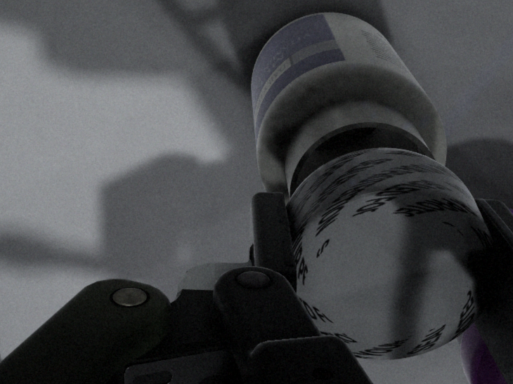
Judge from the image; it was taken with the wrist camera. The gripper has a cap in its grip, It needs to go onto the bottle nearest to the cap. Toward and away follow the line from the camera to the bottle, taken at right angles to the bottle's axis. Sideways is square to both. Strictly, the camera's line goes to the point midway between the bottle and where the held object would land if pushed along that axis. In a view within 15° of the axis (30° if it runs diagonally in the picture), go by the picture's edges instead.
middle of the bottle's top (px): (365, 192)
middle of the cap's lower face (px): (376, 230)
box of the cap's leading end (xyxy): [279, 145, 474, 306]
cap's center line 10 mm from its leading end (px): (384, 259)
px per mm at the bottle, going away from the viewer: 4.1
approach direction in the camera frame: [0.01, -0.34, 0.94]
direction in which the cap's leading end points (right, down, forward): [0.03, -0.44, 0.90]

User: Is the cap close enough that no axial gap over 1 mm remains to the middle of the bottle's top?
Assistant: no
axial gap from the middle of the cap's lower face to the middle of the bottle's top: 17.0 mm
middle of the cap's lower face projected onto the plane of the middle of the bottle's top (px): (363, 194)
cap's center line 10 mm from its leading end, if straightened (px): (385, 254)

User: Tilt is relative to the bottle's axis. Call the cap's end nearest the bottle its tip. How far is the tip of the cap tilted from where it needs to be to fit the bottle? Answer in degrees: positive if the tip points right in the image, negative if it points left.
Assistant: +3°

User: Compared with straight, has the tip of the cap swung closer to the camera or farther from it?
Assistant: closer

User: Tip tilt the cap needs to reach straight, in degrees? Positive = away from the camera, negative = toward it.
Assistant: +6°
